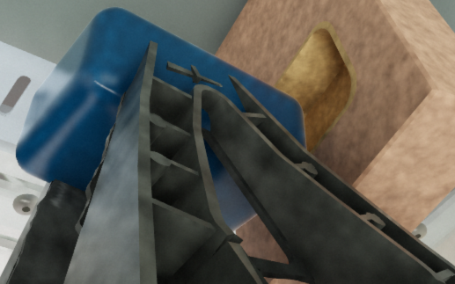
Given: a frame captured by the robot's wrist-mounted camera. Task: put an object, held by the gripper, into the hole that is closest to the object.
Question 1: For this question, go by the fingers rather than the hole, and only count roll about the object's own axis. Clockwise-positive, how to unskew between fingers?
-11°

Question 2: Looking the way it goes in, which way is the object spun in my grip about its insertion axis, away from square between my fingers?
Clockwise

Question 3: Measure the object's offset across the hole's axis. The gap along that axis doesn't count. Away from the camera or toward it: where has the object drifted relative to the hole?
Toward it

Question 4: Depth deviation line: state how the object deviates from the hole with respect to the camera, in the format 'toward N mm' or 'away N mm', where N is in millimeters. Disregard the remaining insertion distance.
toward 3.0 mm

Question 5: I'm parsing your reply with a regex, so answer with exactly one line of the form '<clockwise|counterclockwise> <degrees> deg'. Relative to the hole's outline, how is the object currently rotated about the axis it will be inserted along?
clockwise 11 deg

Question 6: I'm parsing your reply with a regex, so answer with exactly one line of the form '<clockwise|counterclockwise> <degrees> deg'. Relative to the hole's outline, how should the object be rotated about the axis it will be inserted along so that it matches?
counterclockwise 11 deg

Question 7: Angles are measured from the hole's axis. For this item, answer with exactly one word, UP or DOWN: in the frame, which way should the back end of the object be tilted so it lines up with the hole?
DOWN

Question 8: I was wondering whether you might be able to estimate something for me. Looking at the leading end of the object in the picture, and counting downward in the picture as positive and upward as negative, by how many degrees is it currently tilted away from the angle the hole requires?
+9°

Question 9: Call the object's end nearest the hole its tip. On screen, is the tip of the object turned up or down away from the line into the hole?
down

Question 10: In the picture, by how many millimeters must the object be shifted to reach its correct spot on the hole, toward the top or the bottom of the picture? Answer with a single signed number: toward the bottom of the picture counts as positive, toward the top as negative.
-15.1 mm
